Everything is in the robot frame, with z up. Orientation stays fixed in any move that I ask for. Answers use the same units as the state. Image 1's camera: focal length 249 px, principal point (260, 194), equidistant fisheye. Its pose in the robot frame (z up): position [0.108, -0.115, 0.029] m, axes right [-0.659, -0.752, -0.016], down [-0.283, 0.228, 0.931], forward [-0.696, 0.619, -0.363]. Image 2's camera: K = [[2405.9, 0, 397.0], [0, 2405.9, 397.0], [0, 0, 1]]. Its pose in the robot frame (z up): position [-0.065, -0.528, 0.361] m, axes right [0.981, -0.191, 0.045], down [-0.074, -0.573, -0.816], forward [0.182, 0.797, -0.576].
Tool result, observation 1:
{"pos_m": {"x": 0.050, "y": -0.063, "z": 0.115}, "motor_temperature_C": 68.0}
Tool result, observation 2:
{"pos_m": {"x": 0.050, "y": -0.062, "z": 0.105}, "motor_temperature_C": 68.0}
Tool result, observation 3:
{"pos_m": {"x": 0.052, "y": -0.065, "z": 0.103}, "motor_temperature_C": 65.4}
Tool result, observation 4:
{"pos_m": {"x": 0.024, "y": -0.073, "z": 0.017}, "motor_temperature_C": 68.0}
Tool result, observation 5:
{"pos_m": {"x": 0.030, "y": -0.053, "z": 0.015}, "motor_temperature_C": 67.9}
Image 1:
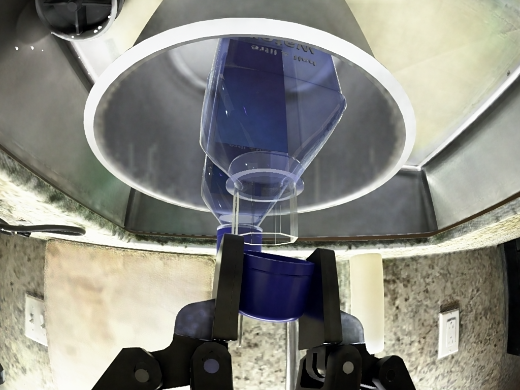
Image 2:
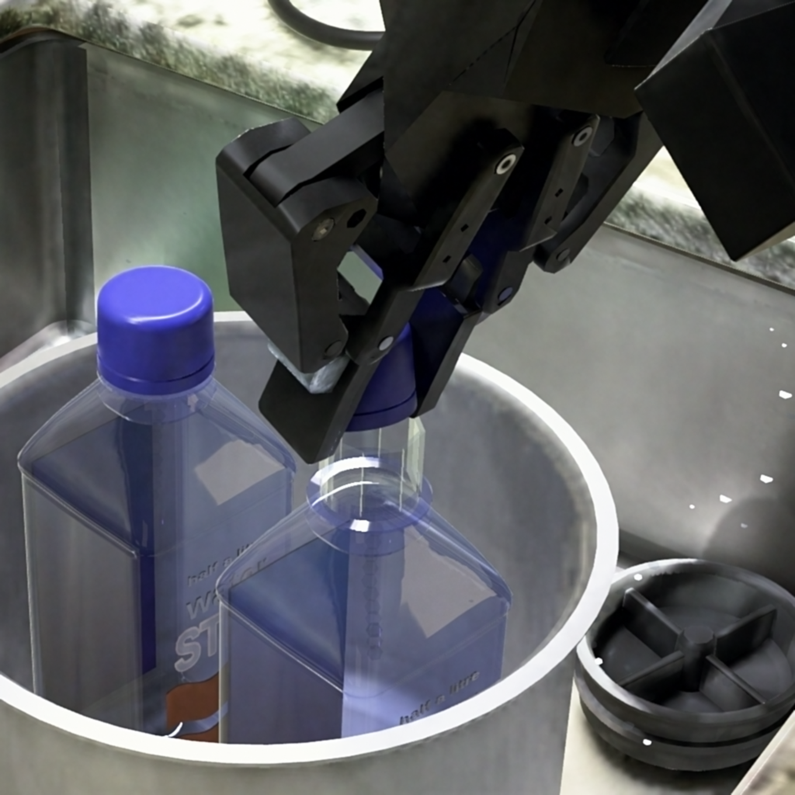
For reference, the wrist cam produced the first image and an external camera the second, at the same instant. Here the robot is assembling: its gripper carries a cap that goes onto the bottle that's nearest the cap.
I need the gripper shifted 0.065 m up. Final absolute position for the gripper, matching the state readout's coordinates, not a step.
{"x": 0.030, "y": -0.053, "z": 0.080}

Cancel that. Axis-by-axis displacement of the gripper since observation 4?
{"x": 0.006, "y": 0.020, "z": -0.002}

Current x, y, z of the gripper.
{"x": 0.030, "y": -0.053, "z": 0.015}
